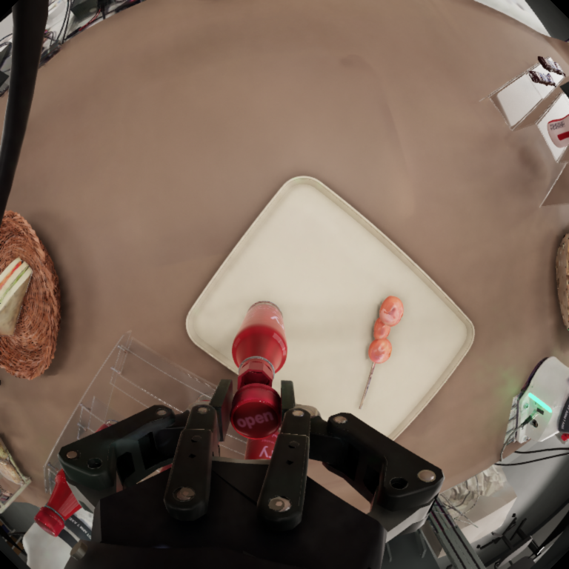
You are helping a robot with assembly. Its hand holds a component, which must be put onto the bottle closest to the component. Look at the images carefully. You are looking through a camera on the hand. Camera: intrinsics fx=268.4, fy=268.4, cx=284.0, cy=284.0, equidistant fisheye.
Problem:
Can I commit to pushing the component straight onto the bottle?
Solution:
No. Move the component 3.1 mm left and 2.9 mm to the near side. Then guide it straight on.
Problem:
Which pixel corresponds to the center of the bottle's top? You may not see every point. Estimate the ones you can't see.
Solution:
(254, 384)
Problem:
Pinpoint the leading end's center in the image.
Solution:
(257, 404)
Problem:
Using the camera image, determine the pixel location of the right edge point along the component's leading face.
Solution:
(281, 407)
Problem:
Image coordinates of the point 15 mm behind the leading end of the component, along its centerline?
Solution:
(255, 418)
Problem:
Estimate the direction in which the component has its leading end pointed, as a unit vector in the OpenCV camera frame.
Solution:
[-0.04, -0.09, 1.00]
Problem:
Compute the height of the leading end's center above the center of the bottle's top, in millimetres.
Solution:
19.7 mm
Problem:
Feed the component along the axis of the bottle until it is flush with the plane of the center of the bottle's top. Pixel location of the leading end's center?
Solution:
(258, 389)
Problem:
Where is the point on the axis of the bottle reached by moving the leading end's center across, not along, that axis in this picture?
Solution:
(252, 400)
